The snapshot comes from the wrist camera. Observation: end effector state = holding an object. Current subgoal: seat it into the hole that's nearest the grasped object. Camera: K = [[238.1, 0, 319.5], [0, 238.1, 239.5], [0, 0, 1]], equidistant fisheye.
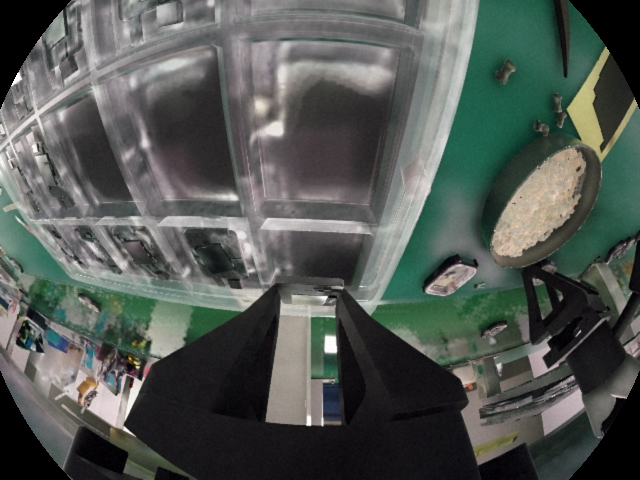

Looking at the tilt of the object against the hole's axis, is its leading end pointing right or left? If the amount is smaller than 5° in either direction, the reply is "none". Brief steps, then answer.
Leading end at [309, 290]
10 mm back along its center line: [308, 310]
If it were straight, that would be at [308, 308]
The difference has a component of 0.3 px left
At about 2.16 px/mm, that's 0.3 / 2.16 = 0.1 mm
Its tail end leans asin(0.1 / 10) = 1° that way, so its leading end points right
Final answer: none
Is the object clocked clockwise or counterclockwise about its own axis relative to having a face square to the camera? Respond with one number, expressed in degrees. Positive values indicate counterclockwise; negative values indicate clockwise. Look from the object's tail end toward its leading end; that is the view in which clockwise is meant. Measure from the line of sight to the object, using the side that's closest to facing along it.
1
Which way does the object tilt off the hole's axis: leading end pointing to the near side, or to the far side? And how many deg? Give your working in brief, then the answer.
If it were straight, the object would be seen about 59° from end-on
It's seen about 73° from end-on
Its tail end leans 73 - 59 = 14° to the far side, so its leading end points to the near side
Final answer: 14° to the near side
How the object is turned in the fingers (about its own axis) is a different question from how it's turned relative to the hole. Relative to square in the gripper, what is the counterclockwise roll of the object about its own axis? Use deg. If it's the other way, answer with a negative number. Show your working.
Across its leading end, its midline runs from [279, 288] to [339, 291]
Square in the fingers, that would run from [279, 288] to [338, 291]
So it's rolled about 1° counterclockwise
Final answer: 1
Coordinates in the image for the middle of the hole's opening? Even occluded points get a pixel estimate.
[314, 278]
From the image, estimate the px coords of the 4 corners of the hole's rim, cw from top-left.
[260, 229], [374, 234], [350, 308], [275, 305]
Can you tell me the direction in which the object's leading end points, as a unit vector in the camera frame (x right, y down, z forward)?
[0.03, -0.88, 0.48]
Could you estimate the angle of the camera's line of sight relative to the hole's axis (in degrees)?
56
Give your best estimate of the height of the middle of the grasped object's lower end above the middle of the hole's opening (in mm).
5.7
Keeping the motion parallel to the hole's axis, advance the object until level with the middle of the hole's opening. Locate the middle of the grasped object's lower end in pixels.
[309, 280]
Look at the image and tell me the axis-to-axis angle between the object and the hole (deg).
14
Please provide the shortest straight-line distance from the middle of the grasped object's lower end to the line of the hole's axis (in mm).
3.2
